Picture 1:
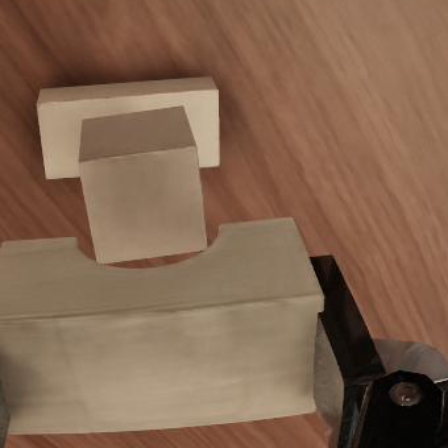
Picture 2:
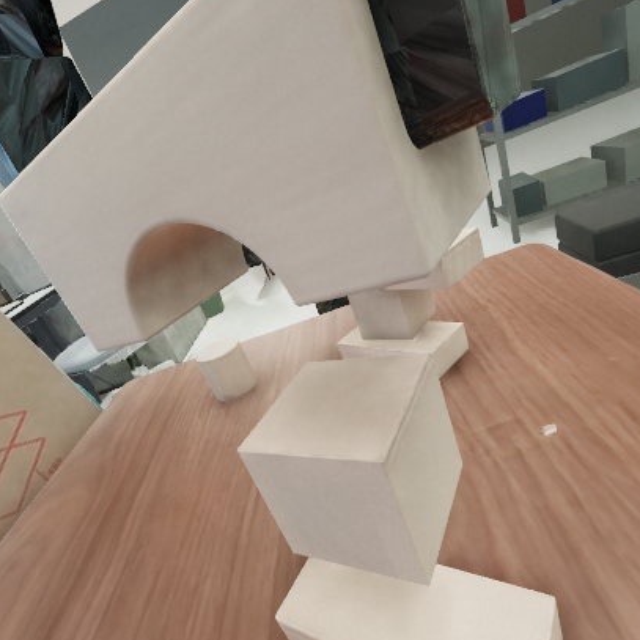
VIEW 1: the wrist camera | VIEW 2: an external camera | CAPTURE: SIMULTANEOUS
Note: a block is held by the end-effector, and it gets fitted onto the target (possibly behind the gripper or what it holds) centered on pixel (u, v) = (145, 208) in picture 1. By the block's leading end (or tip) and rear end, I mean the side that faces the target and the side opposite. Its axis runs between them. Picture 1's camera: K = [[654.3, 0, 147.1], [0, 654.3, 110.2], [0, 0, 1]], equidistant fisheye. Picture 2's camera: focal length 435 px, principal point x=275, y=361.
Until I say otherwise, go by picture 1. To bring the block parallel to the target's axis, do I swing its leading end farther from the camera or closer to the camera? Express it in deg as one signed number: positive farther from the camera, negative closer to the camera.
-1

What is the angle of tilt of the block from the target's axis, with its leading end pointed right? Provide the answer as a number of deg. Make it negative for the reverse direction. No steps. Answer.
3

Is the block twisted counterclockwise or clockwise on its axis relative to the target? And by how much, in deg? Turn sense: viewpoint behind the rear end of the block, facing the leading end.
Clockwise, 2°

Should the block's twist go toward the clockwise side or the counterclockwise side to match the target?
counterclockwise

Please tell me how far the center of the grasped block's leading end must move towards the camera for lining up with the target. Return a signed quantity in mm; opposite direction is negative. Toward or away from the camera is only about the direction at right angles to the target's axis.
5.1
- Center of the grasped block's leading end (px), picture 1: x=152, y=287
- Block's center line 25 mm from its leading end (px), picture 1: x=154, y=363
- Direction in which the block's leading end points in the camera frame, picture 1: [0.00, -0.33, 0.94]
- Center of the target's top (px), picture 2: x=335, y=399
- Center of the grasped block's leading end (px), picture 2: x=265, y=284
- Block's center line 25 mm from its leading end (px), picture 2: x=188, y=118
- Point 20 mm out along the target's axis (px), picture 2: x=296, y=304
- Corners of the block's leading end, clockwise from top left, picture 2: x=96, y=354, x=199, y=287, x=492, y=191, x=433, y=278
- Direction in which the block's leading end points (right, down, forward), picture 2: [0.41, 0.84, 0.35]
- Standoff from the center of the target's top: 26.1 mm
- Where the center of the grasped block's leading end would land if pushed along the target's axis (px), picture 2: x=321, y=416
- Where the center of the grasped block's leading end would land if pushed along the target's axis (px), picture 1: x=145, y=226
